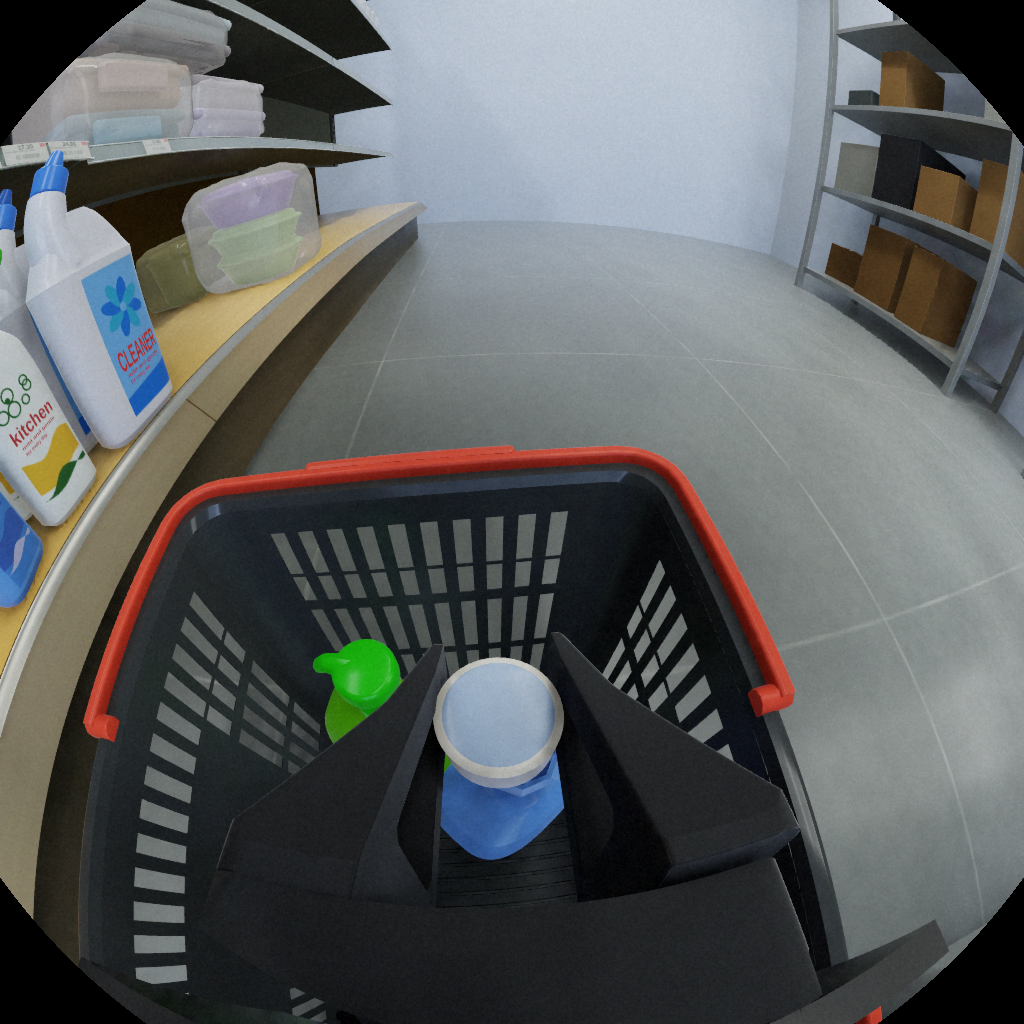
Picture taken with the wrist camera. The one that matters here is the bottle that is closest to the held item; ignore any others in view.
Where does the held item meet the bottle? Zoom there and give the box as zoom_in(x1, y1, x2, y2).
zoom_in(420, 610, 640, 830)
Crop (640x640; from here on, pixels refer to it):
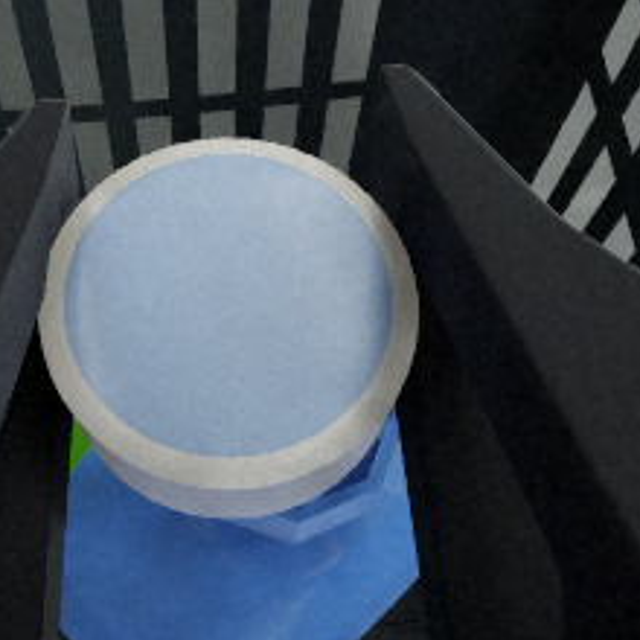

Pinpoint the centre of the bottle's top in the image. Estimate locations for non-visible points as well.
[294, 414]

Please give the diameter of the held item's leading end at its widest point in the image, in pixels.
322 px

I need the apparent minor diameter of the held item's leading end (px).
297 px

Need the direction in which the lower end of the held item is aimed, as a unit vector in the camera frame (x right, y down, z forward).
[-0.01, 0.69, 0.72]

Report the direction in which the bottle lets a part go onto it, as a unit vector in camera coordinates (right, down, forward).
[-0.01, 0.71, 0.70]

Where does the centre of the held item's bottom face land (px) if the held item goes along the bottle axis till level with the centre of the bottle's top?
[234, 416]

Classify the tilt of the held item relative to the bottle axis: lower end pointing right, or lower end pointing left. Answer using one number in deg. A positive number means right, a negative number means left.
0

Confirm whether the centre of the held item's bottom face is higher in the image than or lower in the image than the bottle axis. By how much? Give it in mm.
lower, 0.3 mm
